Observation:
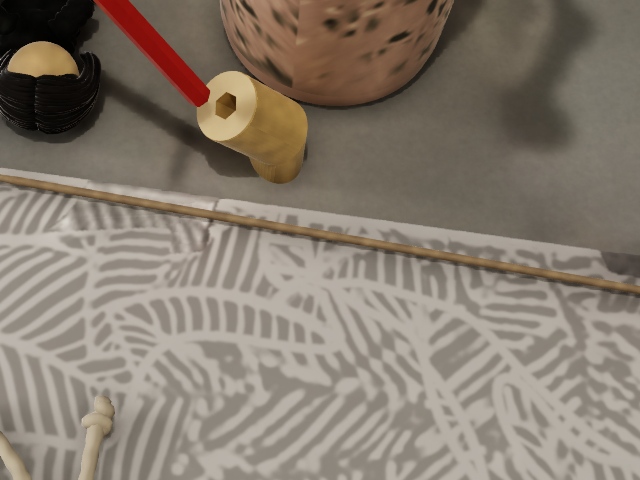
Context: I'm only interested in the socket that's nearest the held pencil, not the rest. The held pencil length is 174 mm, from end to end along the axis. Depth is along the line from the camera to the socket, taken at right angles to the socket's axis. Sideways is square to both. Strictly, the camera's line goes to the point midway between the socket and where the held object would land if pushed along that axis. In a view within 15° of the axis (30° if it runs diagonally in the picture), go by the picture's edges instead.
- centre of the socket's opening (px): [225, 105]
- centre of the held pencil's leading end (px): [201, 98]
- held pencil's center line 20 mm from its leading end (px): [162, 56]
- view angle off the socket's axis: 40°
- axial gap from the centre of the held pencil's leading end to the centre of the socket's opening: 10 mm
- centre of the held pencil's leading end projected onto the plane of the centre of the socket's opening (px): [221, 108]
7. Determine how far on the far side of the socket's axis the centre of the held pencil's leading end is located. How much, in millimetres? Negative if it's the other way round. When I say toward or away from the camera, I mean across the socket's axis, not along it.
1
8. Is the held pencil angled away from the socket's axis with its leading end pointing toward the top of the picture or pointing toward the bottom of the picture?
down
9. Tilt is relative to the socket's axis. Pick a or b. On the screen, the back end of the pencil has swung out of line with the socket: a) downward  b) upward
b
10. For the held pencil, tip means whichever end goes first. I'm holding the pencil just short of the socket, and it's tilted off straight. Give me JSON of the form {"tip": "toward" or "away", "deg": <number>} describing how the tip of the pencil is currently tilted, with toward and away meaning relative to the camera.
{"tip": "toward", "deg": 11}
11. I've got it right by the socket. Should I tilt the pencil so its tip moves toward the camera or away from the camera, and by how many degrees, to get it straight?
Tip away from the camera, 11°
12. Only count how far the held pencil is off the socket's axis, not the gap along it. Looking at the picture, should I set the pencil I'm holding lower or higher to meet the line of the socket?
higher
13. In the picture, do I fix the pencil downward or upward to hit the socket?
Fix it upward in the picture.
